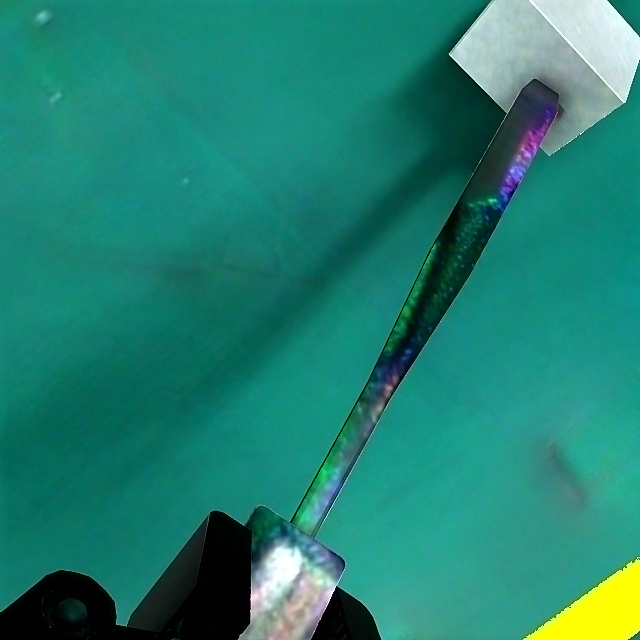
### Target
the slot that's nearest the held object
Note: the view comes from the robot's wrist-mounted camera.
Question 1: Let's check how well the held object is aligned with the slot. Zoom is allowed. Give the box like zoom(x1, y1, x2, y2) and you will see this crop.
zoom(430, 0, 620, 190)
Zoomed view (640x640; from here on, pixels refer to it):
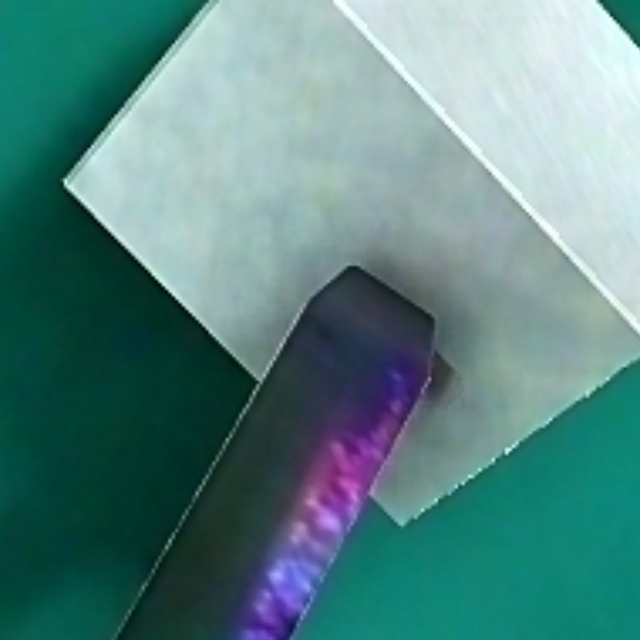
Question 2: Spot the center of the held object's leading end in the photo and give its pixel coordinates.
(389, 299)
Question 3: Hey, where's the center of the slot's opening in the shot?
(395, 348)
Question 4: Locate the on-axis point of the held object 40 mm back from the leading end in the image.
(247, 557)
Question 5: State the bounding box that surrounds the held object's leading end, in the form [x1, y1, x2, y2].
[340, 262, 438, 335]
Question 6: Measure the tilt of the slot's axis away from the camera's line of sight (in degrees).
26 deg
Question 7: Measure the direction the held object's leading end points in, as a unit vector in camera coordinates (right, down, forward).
[0.51, -0.75, 0.42]
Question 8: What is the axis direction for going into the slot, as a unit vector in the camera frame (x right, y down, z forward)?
[0.50, -0.72, 0.48]
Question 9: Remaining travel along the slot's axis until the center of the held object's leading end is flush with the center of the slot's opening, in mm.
1.1 mm
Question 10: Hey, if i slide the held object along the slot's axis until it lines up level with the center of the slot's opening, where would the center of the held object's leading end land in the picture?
(391, 293)
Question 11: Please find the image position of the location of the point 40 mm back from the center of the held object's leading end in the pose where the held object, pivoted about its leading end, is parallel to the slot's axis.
(264, 531)
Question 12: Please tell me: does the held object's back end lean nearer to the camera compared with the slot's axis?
No
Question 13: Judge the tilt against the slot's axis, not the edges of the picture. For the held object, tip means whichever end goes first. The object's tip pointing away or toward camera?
toward
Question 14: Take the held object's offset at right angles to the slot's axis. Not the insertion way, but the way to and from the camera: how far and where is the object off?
4.3 mm too close to the camera
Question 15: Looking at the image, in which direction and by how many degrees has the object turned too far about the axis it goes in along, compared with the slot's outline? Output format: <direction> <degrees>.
counterclockwise 10
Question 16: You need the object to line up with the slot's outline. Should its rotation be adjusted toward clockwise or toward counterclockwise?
It should be adjusted toward clockwise.
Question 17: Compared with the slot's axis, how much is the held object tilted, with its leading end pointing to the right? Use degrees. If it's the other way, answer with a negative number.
0
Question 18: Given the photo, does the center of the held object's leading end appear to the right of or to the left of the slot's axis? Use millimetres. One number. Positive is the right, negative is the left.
-2.6
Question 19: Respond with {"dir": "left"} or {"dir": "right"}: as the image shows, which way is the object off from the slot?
{"dir": "left"}
